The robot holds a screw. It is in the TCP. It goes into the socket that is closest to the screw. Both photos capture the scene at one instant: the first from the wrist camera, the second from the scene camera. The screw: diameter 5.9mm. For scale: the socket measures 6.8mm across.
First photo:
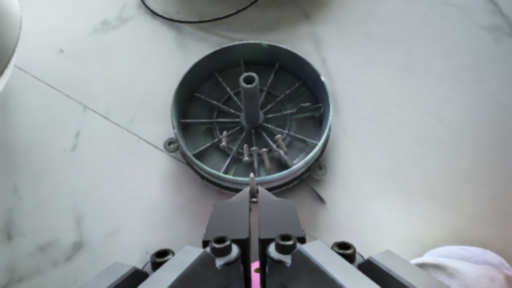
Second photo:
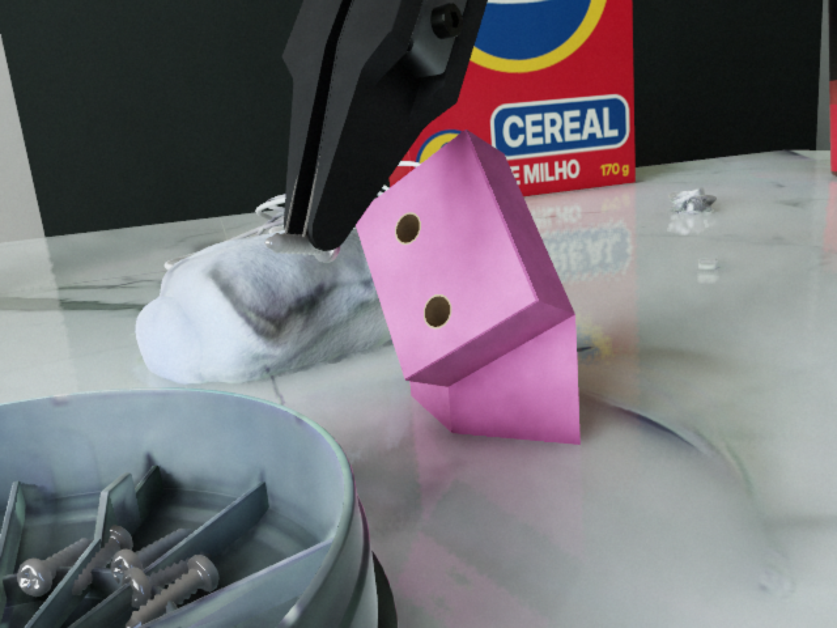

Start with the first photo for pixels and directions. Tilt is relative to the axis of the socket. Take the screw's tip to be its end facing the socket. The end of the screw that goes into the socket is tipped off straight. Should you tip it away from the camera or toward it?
away
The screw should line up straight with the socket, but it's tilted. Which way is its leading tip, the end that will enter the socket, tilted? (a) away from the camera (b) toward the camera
b
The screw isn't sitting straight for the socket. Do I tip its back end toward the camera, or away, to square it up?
Toward
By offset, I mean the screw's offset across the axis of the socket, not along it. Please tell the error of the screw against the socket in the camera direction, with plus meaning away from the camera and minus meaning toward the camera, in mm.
-6.2 mm
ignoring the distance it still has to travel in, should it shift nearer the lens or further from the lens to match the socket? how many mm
further from the lens, 6.2 mm
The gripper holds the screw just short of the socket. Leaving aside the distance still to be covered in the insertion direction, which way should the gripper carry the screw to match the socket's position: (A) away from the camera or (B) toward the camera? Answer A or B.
A
